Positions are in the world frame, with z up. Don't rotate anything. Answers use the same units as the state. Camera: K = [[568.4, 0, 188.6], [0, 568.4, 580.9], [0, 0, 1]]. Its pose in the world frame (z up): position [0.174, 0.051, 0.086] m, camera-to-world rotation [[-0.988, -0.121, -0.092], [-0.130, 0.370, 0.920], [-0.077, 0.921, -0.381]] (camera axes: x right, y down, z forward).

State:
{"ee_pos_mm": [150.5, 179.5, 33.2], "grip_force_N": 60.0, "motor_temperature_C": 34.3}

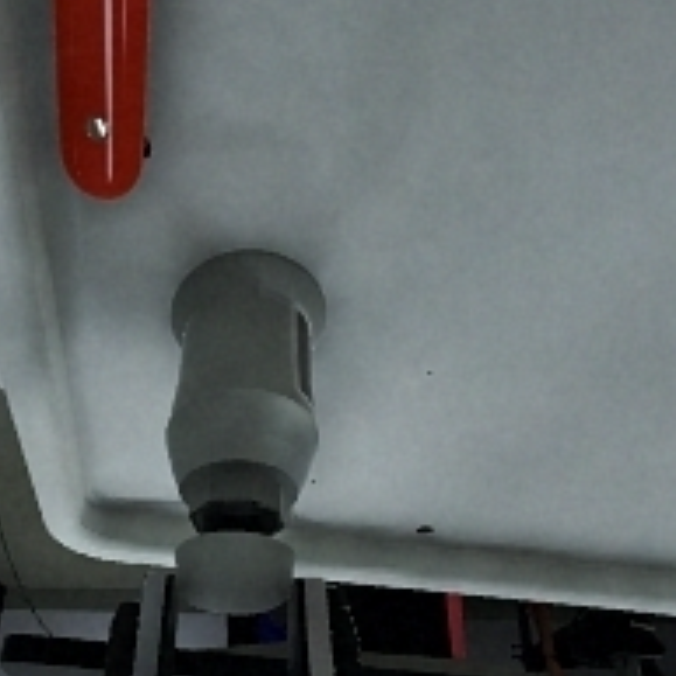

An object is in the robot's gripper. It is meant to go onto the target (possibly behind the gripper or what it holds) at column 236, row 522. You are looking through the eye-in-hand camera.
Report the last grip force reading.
60.0 N
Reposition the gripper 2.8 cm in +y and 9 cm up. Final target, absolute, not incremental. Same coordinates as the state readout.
[150.5, 207.5, 123.2]
